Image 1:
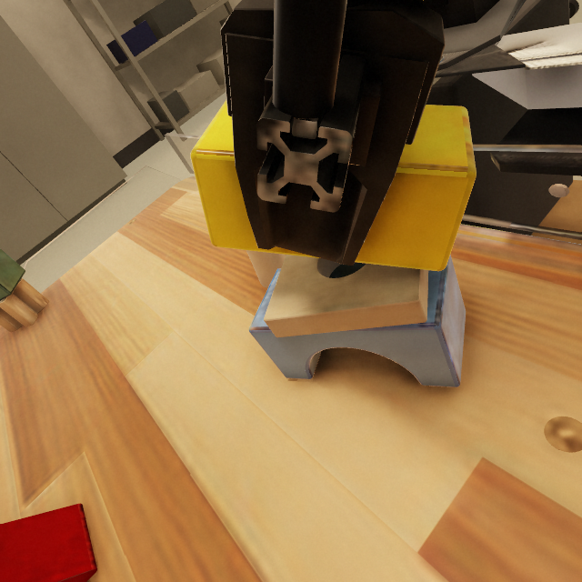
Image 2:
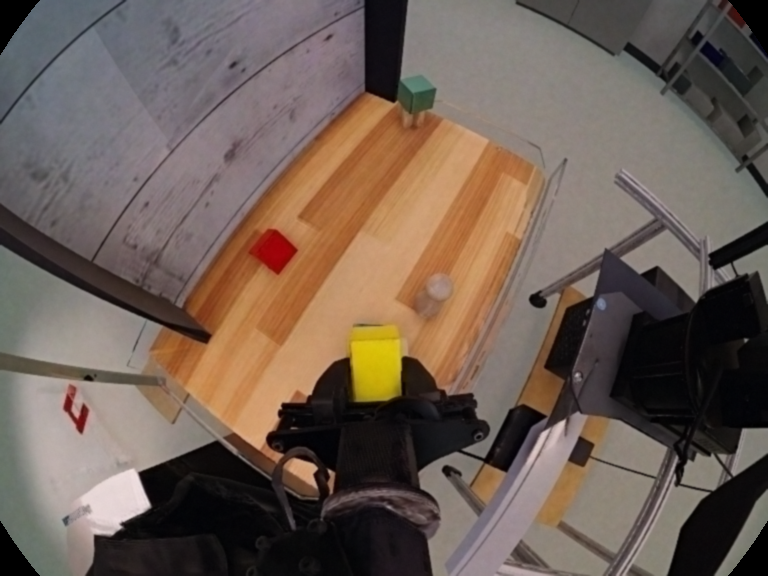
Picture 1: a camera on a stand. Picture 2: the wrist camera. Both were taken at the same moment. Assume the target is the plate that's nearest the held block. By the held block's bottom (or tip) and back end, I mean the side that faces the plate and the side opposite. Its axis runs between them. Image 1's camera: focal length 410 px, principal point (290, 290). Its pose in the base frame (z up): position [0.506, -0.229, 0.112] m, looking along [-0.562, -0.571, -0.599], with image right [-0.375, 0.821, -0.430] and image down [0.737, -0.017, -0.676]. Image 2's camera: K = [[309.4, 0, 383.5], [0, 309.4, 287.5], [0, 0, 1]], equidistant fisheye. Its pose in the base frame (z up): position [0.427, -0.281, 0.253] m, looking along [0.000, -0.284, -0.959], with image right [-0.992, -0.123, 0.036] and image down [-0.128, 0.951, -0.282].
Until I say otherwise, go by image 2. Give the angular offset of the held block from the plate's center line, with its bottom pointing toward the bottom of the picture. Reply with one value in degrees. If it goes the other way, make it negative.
-24
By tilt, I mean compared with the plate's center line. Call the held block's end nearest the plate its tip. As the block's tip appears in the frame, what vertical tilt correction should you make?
Tip tilted down
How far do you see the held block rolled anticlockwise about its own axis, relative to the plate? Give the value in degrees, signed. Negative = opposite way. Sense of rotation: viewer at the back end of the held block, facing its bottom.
+1
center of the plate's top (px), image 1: (345, 256)
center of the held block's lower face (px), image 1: (329, 225)
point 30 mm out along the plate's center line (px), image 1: (303, 171)
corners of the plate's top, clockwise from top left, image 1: (294, 227), (424, 195), (421, 300), (260, 321)
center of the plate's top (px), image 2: (378, 370)
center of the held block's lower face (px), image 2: (377, 370)
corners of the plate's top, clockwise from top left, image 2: (345, 339), (407, 336), (411, 401), (347, 404)
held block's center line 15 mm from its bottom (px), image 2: (377, 380)
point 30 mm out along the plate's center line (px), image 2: (379, 369)
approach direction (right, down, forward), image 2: [-0.04, 0.28, 0.96]
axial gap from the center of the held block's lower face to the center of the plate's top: 12.5 mm
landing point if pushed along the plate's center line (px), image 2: (377, 371)
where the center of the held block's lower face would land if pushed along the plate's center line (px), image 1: (345, 258)
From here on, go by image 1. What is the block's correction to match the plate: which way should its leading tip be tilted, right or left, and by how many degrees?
Right, 21 degrees
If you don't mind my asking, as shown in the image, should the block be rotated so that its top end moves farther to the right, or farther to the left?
Its top end should move 21° farther to the left.
